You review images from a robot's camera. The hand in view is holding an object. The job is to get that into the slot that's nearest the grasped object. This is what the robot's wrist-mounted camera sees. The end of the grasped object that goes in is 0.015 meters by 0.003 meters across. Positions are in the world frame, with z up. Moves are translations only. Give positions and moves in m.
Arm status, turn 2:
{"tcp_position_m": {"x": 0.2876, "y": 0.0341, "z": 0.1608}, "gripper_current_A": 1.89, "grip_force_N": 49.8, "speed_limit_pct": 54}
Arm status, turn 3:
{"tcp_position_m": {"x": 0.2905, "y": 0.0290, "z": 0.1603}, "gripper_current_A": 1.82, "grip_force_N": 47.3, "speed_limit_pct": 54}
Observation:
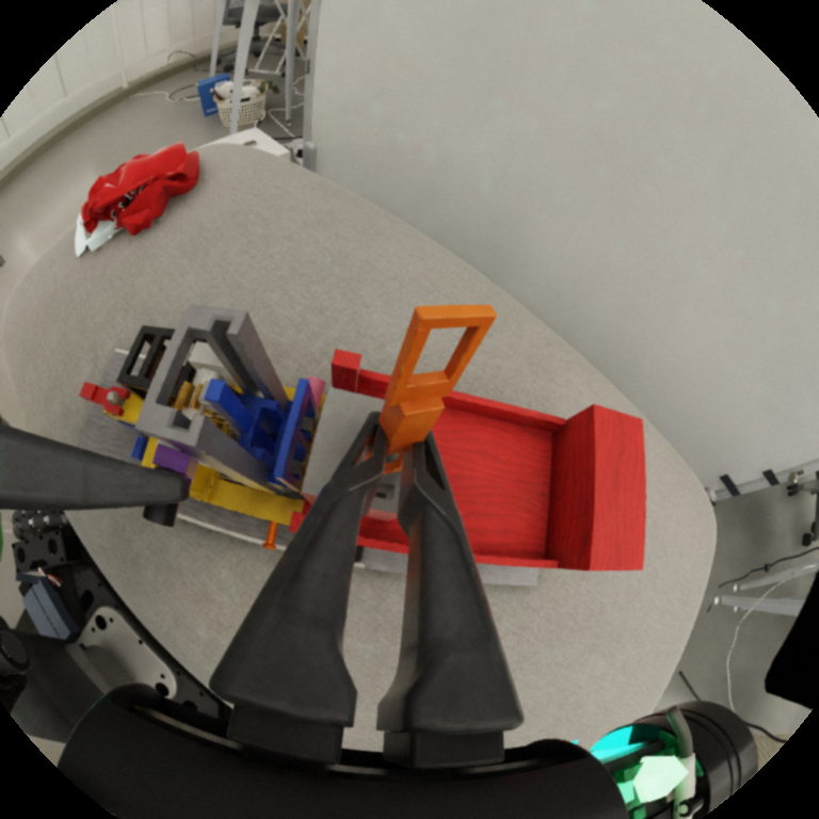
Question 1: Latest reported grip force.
47.3 N

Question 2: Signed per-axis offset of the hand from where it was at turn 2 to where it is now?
{"x": 0.0029, "y": -0.0051, "z": -0.0005}

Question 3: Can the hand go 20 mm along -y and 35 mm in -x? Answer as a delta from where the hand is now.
{"x": -0.0350, "y": -0.0200, "z": 0.0000}
